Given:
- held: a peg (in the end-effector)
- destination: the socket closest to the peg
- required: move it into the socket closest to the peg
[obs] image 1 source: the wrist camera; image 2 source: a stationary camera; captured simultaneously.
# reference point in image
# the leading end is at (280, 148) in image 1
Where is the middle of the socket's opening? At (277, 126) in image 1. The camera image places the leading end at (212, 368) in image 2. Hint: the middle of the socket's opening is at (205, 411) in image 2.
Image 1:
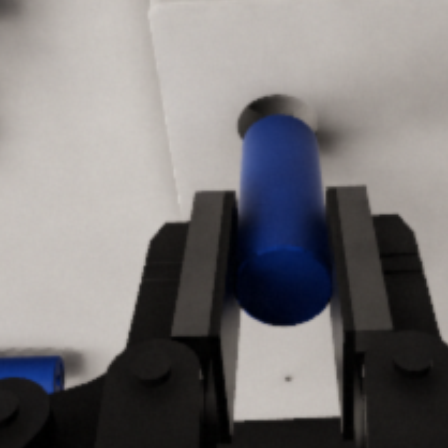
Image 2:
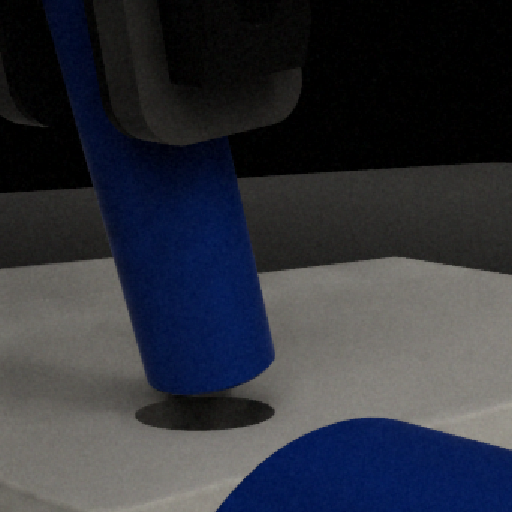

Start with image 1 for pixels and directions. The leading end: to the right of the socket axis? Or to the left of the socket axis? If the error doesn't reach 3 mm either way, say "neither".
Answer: neither

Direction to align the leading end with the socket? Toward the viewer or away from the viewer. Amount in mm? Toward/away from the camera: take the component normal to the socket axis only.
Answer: 1.5 mm toward

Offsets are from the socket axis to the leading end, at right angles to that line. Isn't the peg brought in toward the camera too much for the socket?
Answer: No

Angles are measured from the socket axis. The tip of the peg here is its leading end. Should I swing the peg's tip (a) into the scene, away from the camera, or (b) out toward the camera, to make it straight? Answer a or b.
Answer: b

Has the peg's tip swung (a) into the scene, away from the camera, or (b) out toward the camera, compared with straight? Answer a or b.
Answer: a
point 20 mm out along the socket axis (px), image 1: (280, 192)
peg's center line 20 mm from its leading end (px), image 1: (281, 196)
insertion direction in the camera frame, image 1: [-0.02, -0.68, 0.73]
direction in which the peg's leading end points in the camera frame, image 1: [0.00, -0.48, 0.88]
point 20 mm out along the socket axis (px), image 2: (200, 253)
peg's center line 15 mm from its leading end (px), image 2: (184, 256)
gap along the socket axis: 5.3 mm
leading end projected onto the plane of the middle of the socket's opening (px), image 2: (213, 409)
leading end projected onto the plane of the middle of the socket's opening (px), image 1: (279, 131)

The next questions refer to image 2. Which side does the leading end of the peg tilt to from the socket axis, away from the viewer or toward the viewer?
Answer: away

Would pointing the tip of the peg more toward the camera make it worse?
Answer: No
